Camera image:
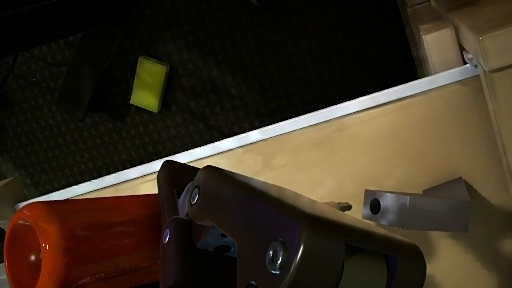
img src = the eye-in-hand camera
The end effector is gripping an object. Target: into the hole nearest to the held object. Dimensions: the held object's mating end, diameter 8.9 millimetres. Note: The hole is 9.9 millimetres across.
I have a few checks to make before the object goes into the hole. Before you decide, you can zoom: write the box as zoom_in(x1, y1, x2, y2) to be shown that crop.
zoom_in(310, 140, 410, 240)
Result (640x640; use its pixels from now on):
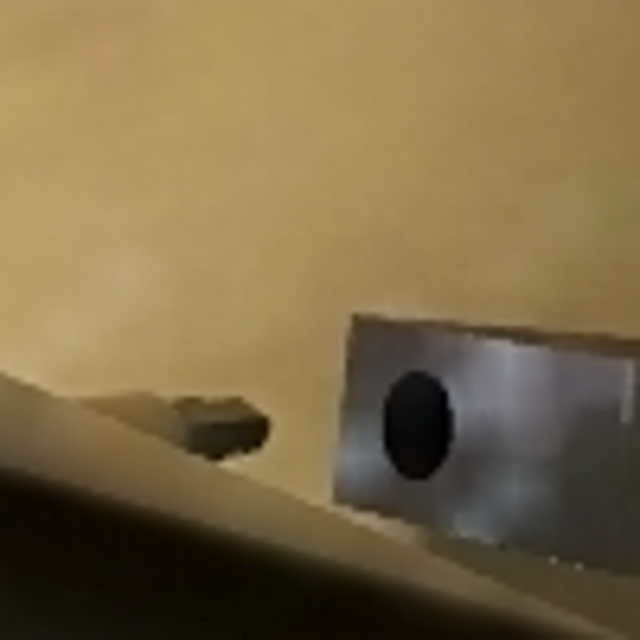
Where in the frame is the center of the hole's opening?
(416, 425)
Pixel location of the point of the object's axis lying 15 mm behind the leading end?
(182, 436)
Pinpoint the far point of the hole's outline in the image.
(381, 423)
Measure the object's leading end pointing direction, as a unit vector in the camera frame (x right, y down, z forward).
[0.62, 0.03, 0.78]
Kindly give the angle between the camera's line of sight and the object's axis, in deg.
28°
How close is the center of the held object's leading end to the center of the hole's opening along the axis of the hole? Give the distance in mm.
11.4 mm
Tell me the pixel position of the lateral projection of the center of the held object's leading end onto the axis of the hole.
(315, 418)
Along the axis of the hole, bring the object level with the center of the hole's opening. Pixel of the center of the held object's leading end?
(363, 431)
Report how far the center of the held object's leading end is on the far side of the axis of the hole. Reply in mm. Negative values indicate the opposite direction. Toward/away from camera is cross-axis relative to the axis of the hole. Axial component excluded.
7.5
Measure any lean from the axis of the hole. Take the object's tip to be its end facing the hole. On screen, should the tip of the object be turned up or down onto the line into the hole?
down
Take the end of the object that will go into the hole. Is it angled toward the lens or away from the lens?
Away from the lens
